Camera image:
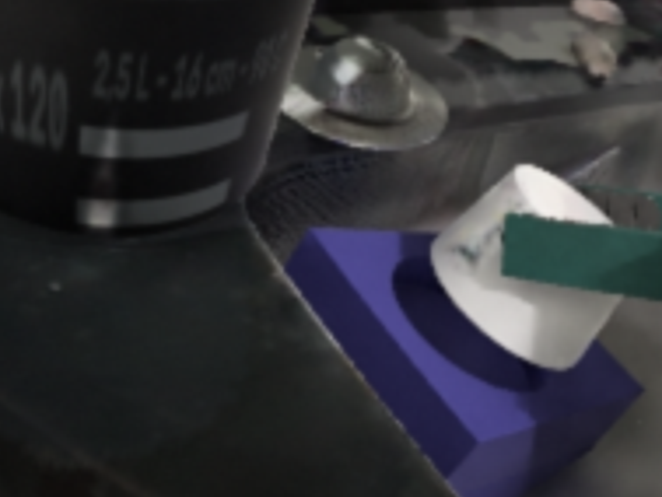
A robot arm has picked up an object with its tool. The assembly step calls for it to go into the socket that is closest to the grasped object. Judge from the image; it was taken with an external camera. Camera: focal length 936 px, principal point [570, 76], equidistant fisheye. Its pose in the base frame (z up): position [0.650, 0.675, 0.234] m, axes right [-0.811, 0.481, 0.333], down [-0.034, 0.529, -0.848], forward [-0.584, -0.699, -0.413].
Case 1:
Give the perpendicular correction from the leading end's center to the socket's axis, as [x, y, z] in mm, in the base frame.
[5.1, -2.2, 1.8]

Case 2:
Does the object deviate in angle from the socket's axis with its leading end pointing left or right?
left

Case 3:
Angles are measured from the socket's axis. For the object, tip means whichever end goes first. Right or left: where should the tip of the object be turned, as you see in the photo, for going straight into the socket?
right

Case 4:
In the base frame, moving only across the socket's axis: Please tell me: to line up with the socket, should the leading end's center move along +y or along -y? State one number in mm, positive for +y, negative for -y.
-2.2

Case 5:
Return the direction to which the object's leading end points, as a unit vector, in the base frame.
[0.39, -0.02, -0.92]

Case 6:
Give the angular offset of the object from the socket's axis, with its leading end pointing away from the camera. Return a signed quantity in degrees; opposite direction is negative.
-2

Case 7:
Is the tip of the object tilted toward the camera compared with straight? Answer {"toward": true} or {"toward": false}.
{"toward": true}

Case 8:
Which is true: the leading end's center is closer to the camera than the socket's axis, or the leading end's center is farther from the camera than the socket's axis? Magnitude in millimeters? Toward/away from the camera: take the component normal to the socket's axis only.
Unclear from this view: somewhere between 10.0 mm closer and 5.0 mm farther. I'd look again from closer, or from another side.
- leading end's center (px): [505, 301]
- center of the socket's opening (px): [474, 321]
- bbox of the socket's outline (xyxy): [391, 256, 552, 392]
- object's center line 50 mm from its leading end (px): [578, 218]
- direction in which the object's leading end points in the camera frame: [-0.63, 0.76, 0.16]
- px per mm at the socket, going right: 2.3
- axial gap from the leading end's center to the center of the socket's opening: 16.2 mm
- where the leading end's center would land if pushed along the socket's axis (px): [485, 326]
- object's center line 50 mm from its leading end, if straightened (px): [573, 215]
